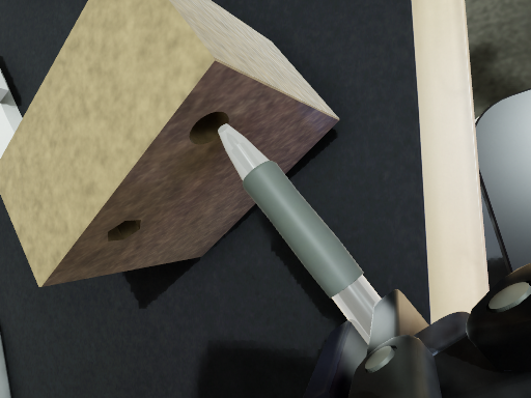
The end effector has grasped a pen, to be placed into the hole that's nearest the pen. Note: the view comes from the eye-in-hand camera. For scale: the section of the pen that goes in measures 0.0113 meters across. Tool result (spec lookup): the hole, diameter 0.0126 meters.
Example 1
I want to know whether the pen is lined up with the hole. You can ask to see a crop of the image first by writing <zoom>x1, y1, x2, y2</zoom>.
<zoom>140, 80, 320, 260</zoom>
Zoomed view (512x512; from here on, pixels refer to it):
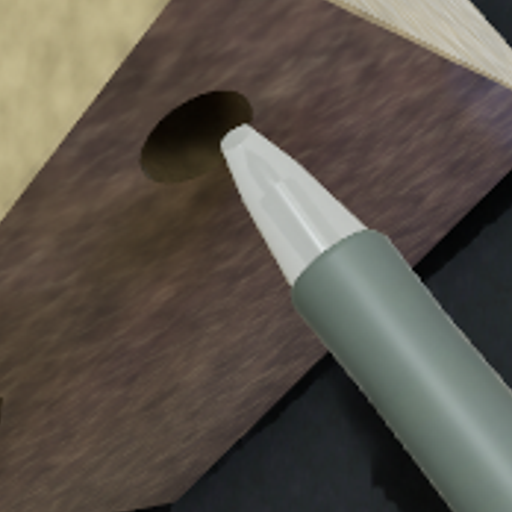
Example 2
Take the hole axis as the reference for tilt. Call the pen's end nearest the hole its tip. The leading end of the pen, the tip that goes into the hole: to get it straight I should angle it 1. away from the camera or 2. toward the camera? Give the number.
1
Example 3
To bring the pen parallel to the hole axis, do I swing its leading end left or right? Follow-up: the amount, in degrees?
right, 2 degrees
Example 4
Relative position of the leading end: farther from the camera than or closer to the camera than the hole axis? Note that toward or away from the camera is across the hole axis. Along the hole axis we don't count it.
farther
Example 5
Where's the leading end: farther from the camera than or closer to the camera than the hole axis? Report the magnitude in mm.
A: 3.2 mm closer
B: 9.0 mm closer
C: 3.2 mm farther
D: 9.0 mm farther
C
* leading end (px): x=235, y=137
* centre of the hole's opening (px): x=197, y=138
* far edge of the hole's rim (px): x=217, y=165
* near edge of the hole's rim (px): x=174, y=108
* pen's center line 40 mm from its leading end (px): x=477, y=452
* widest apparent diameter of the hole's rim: 128 px
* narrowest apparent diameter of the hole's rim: 71 px
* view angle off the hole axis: 57 degrees
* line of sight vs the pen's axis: 64 degrees
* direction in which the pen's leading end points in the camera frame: [-0.59, -0.77, 0.24]
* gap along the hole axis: 0.5 mm
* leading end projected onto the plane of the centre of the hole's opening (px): x=233, y=134
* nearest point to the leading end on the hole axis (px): x=199, y=141
